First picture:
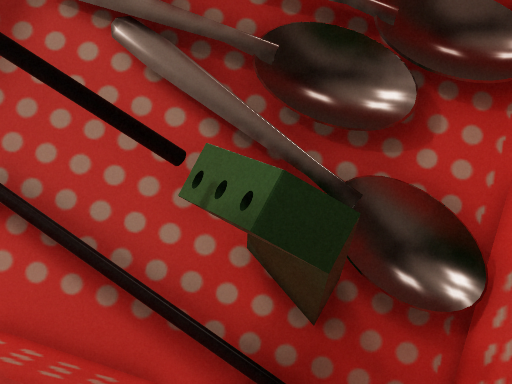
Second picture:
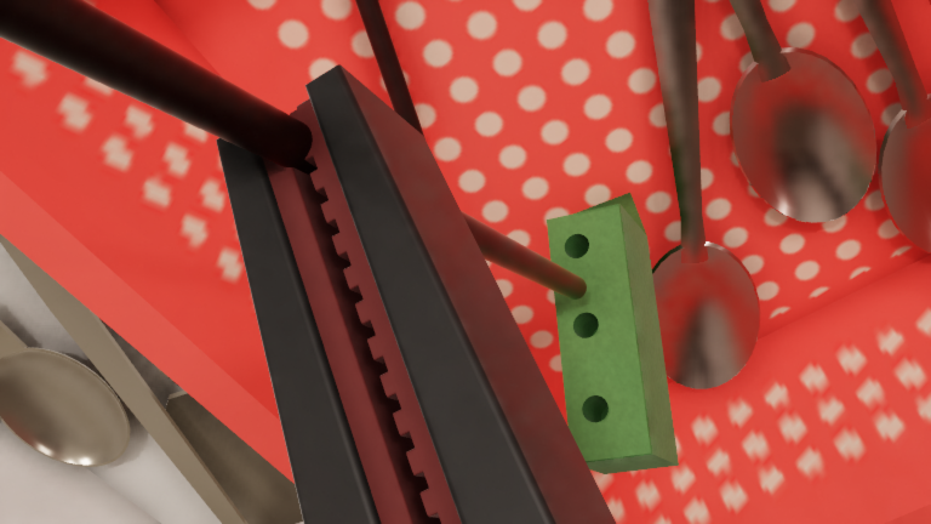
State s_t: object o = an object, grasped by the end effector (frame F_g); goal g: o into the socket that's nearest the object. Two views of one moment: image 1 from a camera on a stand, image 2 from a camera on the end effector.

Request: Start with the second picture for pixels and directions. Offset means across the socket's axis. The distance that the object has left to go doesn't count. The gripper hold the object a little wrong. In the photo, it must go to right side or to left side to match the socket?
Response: Left side
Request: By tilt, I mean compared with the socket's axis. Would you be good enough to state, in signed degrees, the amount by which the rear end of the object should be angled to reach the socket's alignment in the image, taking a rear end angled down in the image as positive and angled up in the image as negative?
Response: -8°
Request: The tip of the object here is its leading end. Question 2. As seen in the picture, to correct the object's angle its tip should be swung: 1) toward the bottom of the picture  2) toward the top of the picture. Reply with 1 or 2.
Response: 1
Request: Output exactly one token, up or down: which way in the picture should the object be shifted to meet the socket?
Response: down
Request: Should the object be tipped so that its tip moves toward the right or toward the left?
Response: Its tip should move toward the right.
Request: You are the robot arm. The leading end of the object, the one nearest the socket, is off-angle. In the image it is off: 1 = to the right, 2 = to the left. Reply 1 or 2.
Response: 2
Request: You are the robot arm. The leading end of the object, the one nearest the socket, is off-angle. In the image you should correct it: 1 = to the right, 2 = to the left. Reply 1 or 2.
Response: 1
